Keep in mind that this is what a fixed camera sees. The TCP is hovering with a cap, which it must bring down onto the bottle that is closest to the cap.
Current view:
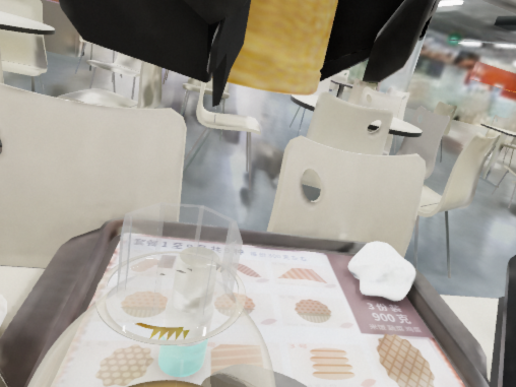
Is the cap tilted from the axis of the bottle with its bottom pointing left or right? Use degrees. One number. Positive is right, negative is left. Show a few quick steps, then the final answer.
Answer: Bottom at (234, 70)
10 mm back along its center line: (245, 7)
If it were straight, that would be at (245, 8)
The difference has a component of 0.0 px right
At about 6.46 px/mm, that's 0.0 / 6.46 = 0.0 mm
Its top leans asin(0.0 / 10) = 0° that way
Answer: 0

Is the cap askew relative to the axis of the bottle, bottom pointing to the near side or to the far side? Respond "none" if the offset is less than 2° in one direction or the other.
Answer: none

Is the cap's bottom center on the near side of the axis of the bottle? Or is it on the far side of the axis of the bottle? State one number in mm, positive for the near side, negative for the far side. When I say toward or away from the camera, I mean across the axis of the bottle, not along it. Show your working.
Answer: Bottom at (234, 70), bottle at (185, 227)
Gap along the axis ≈ 32.5 mm
Pushed straight on, it lands at (205, 234)
Its miss has a component of 4.0 px to the near side
Scale that way ≈ 2.44 px/mm
Offset = 4.0 / 2.44 = 1.6 mm
Answer: 1.6
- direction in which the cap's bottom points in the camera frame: [-0.26, 0.89, 0.37]
